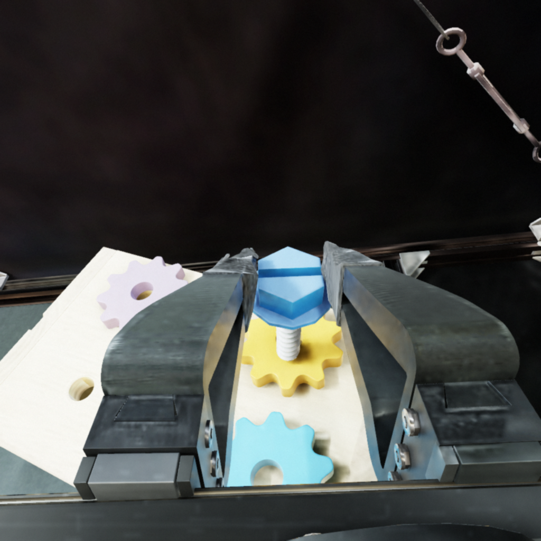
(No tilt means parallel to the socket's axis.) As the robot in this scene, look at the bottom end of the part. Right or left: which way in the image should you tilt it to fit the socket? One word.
right
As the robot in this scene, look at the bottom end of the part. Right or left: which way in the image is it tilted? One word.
left
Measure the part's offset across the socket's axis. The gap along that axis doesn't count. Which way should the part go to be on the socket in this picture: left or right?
right
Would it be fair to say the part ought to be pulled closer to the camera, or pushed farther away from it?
pushed
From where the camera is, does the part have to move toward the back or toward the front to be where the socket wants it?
back
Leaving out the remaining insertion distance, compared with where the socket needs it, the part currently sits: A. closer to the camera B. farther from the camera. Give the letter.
A
